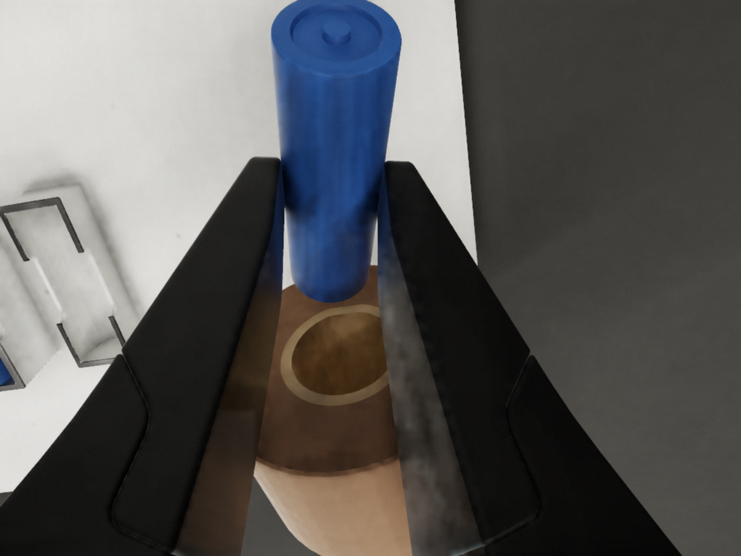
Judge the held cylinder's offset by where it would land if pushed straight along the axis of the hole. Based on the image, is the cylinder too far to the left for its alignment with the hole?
No
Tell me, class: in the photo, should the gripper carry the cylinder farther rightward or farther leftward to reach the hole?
It should carry it farther leftward.
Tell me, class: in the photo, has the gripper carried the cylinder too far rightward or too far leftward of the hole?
It has carried it too far rightward.
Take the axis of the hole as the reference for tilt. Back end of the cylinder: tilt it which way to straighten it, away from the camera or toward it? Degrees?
Away from the camera, 21°
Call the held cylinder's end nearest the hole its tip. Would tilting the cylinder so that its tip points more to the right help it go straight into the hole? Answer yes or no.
yes
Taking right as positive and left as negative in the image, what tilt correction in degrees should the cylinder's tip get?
10°
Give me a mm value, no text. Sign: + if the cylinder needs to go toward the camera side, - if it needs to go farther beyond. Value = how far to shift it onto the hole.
9
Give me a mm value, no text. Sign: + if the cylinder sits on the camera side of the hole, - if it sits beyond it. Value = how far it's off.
-9
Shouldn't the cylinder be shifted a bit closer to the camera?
Yes
